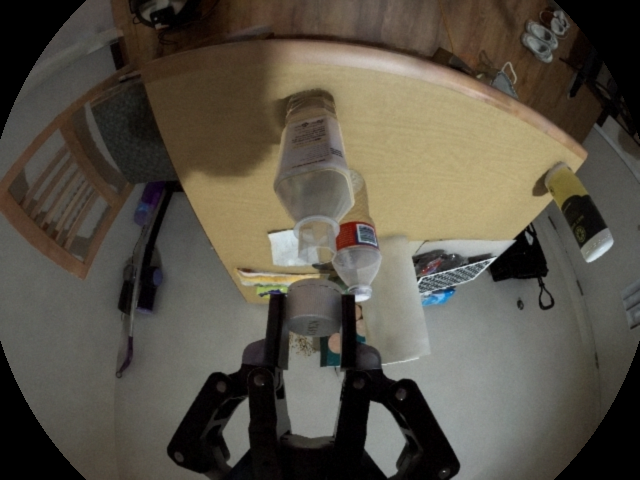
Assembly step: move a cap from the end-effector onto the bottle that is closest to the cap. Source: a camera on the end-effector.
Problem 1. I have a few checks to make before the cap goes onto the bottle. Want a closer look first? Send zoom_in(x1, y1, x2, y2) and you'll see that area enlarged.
zoom_in(240, 190, 390, 340)
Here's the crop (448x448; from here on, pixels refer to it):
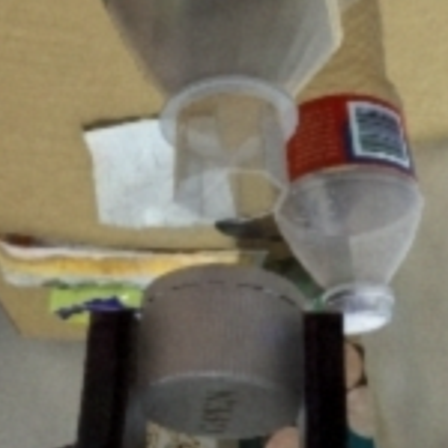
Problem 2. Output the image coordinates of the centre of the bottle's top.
(231, 196)
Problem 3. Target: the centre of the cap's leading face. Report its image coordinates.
(223, 307)
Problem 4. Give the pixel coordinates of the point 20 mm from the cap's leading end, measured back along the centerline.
(218, 406)
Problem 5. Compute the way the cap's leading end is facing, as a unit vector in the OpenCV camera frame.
[0.04, -0.73, 0.68]
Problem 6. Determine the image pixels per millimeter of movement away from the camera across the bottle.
2.2
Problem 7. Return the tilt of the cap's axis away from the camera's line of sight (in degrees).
60°
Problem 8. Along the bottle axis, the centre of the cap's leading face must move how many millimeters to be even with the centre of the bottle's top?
30 mm
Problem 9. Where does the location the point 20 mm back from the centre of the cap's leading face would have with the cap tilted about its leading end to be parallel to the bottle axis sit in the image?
(226, 412)
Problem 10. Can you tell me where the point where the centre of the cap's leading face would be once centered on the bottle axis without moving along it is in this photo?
(235, 325)
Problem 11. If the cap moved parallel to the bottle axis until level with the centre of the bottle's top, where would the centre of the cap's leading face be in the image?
(220, 172)
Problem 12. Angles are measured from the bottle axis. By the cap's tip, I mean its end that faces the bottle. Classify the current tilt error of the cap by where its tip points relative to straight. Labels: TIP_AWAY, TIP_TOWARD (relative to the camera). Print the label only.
TIP_AWAY
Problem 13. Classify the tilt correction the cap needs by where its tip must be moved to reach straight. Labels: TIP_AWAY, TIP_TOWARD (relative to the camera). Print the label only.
TIP_TOWARD
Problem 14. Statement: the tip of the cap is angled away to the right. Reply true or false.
true
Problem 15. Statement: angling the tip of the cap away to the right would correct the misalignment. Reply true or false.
false
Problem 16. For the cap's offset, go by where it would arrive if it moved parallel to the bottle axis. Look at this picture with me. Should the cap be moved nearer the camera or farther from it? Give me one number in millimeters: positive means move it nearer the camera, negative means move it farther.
-10 mm
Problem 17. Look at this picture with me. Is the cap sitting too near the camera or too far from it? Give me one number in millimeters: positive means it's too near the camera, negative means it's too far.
+10 mm
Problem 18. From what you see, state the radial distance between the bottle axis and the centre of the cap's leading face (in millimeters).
11 mm
